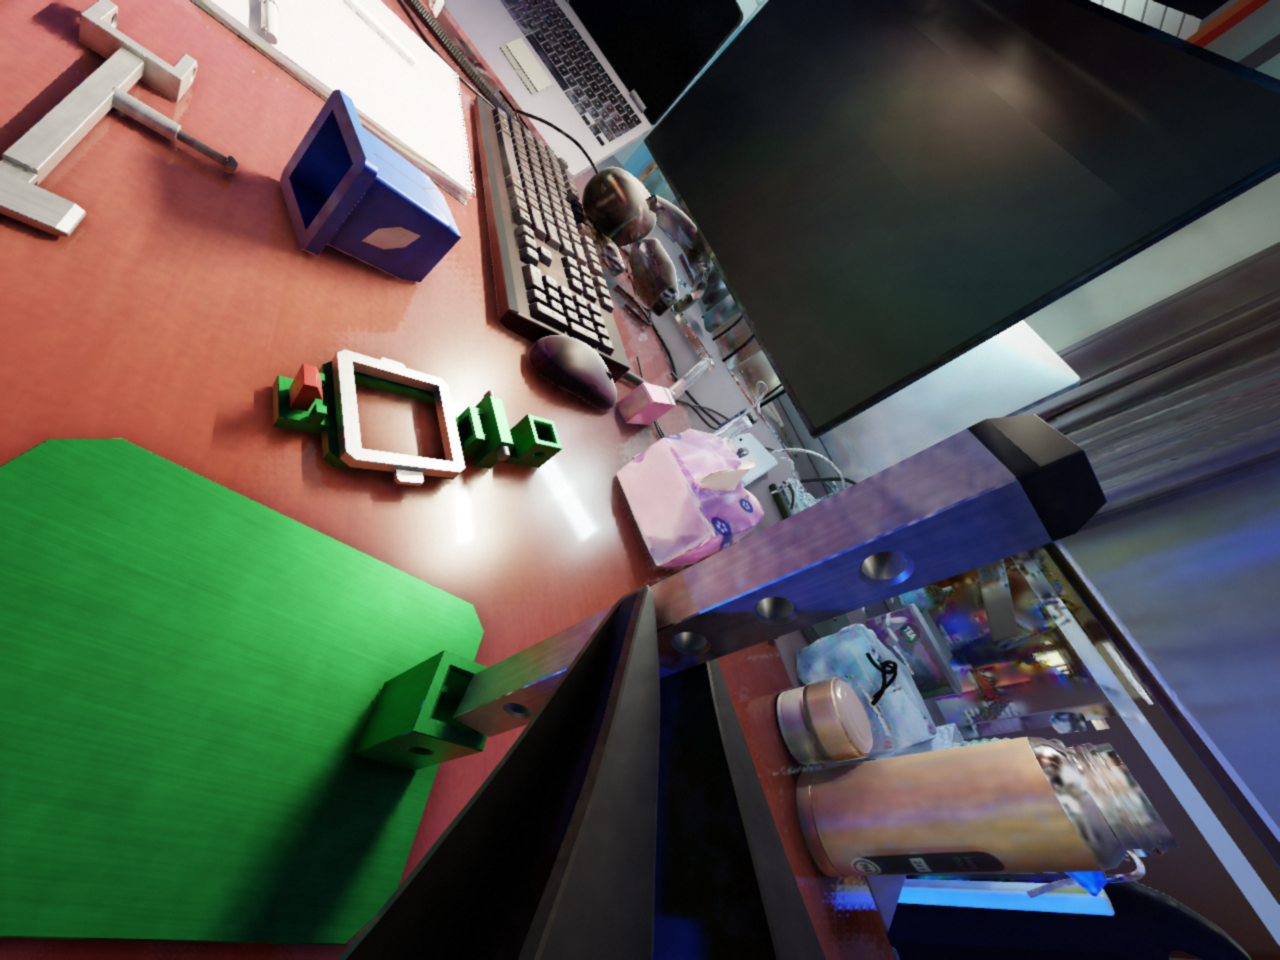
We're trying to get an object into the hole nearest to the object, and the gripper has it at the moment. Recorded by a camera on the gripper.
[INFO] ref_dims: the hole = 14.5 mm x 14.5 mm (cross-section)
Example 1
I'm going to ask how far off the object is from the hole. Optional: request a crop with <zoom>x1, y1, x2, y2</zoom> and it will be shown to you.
<zoom>420, 560, 620, 760</zoom>
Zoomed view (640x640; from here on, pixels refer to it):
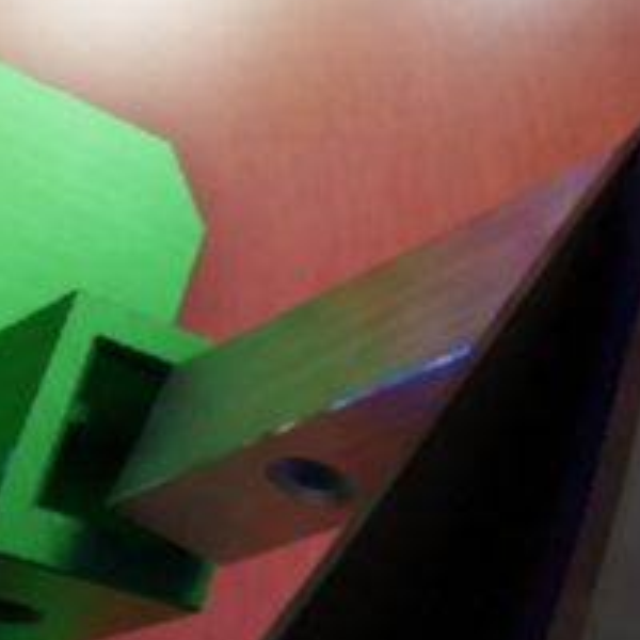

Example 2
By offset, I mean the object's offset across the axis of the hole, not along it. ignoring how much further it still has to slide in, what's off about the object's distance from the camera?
it's too far

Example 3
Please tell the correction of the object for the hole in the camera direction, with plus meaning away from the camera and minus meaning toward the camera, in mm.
-3.4 mm

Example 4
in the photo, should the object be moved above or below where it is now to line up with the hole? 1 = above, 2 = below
1

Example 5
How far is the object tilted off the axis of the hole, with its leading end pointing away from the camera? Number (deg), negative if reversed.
0

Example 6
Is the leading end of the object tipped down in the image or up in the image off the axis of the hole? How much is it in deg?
Down, 1 degree

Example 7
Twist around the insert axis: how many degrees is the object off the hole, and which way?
9°, clockwise

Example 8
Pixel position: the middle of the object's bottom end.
(183, 470)

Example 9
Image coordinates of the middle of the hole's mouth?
(138, 446)

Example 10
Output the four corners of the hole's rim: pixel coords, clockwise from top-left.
(98, 341), (228, 390), (179, 554), (34, 509)

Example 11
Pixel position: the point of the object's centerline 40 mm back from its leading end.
(429, 366)

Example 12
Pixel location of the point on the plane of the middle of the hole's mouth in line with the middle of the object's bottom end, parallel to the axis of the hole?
(177, 472)

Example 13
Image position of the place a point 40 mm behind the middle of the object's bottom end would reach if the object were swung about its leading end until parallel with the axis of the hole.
(432, 374)
